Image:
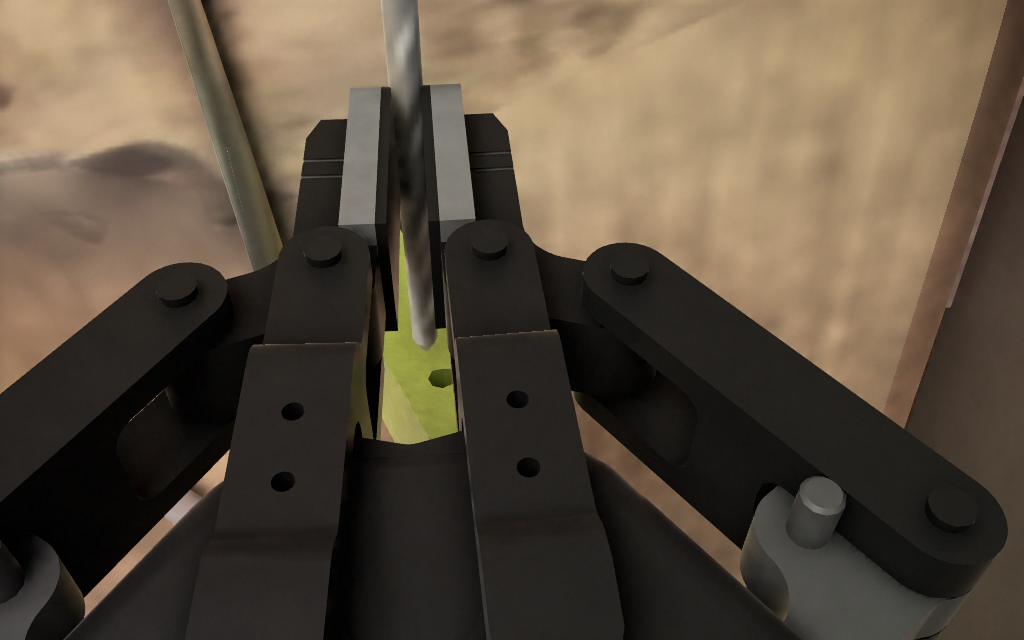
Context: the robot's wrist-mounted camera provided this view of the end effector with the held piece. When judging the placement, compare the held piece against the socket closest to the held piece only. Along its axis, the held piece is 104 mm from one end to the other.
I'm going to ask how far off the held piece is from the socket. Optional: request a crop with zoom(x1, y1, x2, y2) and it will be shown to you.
zoom(320, 250, 530, 460)
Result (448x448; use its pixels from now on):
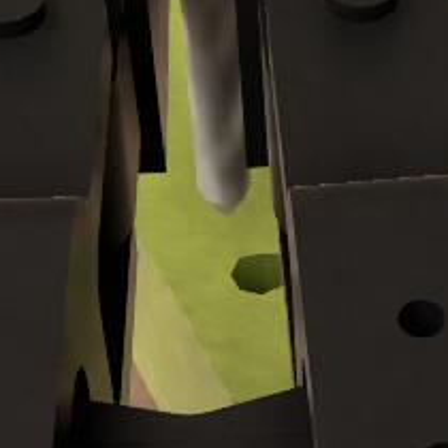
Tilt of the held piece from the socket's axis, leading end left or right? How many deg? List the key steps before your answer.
Leading end at (226, 208)
20 mm back along its center line: (214, 54)
If it were straight, that would be at (195, 55)
The difference has a component of 19.0 px right
At about 11.06 px/mm, that's 19.0 / 11.06 = 1.7 mm
Its rear end leans asin(1.7 / 20) = 5° that way, so its leading end points left
Answer: Left, 5°
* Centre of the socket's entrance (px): (261, 271)
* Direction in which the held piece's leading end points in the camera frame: [-0.01, 0.72, 0.70]
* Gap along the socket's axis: 9.5 mm
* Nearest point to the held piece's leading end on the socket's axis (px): (248, 206)
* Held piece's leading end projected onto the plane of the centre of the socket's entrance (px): (239, 273)
